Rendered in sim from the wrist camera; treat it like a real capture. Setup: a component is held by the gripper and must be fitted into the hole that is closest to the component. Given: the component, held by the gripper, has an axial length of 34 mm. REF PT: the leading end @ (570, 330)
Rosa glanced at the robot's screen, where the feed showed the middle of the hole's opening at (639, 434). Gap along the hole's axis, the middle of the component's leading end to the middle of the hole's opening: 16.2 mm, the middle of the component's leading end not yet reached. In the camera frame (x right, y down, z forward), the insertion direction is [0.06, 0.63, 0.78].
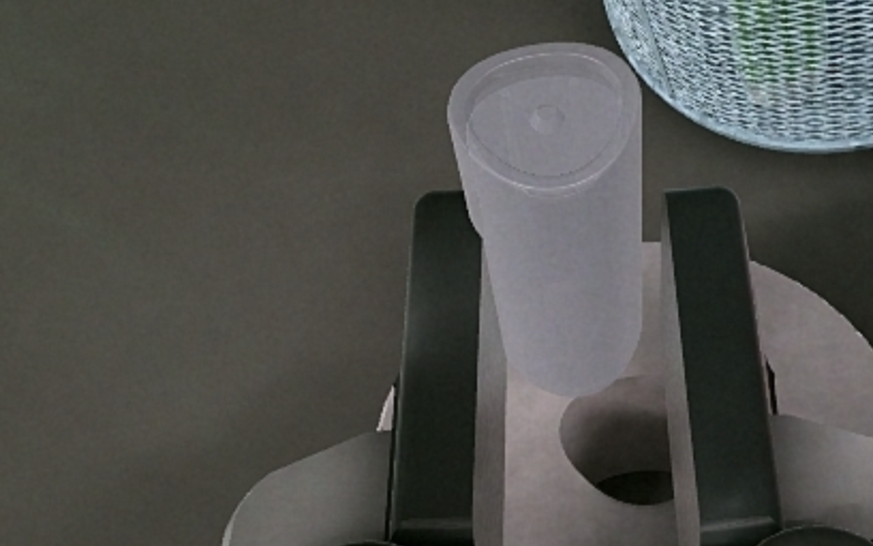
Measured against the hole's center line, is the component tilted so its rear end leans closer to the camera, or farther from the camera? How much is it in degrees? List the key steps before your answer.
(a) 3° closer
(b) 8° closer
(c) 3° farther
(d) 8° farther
If it were straight, the component would be seen about 39° from end-on
It's seen about 31° from end-on
Its rear end leans 39 - 31 = 8° closer to the camera, so its leading end points farther from the camera
So: b
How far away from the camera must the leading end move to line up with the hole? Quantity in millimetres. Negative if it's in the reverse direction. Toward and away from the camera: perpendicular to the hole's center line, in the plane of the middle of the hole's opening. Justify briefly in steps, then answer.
Leading end at (570, 330), hole at (639, 434)
Gap along the axis ≈ 16.2 mm
Pushed straight in, it lands at (579, 420)
Its miss has a component of 18.7 px farther from the camera
Scale that way ≈ 7.32 px/mm
Offset = 18.7 / 7.32 = 2.6 mm
So: -2.6
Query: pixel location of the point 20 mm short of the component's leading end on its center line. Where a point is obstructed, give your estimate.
(557, 216)
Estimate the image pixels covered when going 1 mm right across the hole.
8.9
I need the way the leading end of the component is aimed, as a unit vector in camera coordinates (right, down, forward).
[0.05, 0.51, 0.86]
